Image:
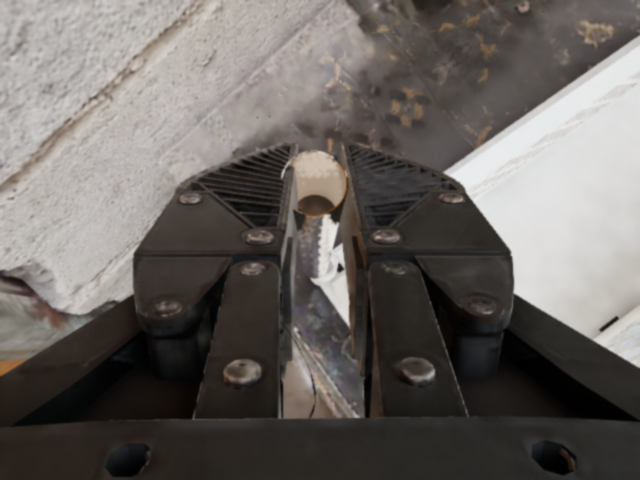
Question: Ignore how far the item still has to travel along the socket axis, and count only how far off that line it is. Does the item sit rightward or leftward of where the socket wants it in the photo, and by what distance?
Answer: Leftward, 5.0 mm
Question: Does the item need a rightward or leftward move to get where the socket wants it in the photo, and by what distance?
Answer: Rightward, 5.0 mm
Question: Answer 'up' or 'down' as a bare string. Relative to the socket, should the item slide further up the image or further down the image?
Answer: up
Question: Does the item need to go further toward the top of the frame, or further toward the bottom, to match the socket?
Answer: Further toward the top
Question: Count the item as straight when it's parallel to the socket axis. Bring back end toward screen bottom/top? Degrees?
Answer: Toward screen top, 4.0°
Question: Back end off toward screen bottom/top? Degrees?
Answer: Toward screen bottom, 4.0°
